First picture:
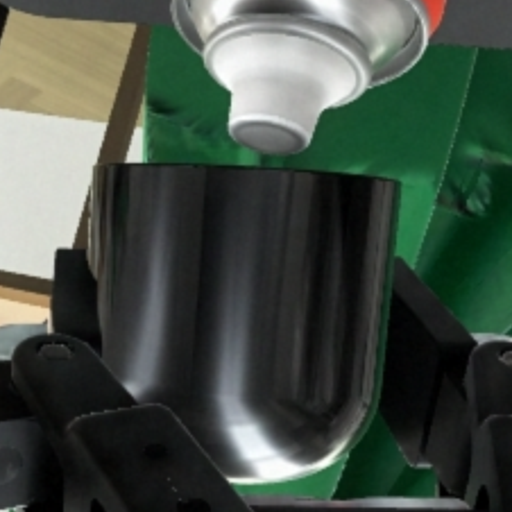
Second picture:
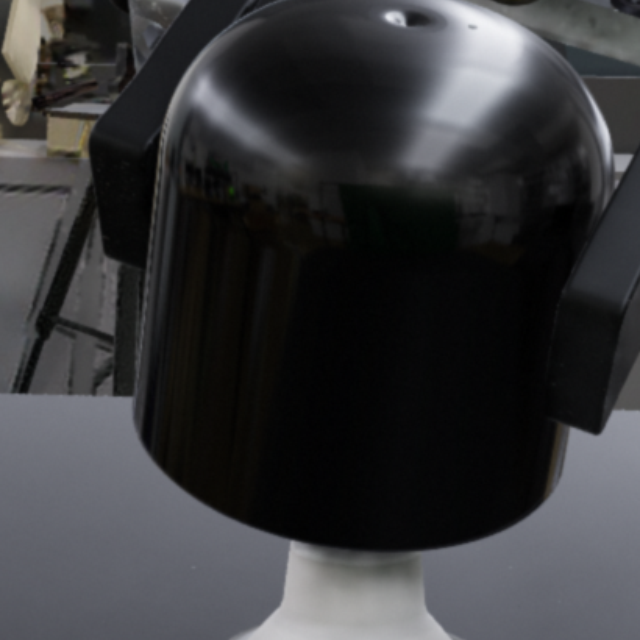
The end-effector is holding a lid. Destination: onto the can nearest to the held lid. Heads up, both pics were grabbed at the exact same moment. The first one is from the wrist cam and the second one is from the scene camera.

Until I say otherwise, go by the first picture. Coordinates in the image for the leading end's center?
(241, 174)
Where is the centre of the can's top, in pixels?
(267, 139)
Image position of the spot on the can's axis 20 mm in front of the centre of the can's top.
(244, 236)
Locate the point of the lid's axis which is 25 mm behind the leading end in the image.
(231, 314)
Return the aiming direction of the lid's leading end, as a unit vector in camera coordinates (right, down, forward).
[0.06, -1.00, -0.05]
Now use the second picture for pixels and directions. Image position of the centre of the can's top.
(355, 537)
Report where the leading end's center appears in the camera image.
(348, 423)
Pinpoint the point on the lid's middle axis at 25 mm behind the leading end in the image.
(374, 244)
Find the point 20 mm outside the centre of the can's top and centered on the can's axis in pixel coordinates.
(360, 373)
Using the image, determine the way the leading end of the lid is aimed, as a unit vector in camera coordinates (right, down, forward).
[-0.10, 0.86, 0.50]
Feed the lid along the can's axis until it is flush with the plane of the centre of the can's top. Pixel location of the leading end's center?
(345, 517)
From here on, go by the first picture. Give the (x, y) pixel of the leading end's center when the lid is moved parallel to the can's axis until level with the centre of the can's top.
(256, 114)
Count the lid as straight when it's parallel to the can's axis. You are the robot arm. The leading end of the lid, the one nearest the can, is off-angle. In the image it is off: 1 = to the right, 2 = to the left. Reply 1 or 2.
2
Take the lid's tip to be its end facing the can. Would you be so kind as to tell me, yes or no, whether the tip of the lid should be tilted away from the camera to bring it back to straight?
Yes
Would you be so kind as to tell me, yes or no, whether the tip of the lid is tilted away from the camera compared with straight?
No
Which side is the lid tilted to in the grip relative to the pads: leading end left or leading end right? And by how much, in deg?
Right, 2 deg
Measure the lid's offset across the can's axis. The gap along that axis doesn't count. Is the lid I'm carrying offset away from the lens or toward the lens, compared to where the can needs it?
It's offset toward the lens.
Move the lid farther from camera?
Yes
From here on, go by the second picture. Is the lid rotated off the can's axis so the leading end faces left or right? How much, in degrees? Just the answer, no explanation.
Left, 6 deg
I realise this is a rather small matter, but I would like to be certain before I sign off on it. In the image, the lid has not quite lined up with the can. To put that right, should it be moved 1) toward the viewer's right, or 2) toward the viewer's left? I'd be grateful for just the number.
1
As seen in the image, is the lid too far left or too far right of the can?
Too far left
